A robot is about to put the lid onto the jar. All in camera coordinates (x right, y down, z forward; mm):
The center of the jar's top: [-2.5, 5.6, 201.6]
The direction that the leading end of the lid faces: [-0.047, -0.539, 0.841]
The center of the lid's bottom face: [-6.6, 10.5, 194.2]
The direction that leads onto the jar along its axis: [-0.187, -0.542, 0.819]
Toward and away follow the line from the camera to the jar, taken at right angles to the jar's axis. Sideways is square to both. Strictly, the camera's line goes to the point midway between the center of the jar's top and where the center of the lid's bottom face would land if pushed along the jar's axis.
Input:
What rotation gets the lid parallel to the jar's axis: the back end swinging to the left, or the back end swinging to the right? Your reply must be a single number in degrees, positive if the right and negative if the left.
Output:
8
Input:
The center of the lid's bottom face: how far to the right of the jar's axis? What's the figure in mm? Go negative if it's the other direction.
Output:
-5.5
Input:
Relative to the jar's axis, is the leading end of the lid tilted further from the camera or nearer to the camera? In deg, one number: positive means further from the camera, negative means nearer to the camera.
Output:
3
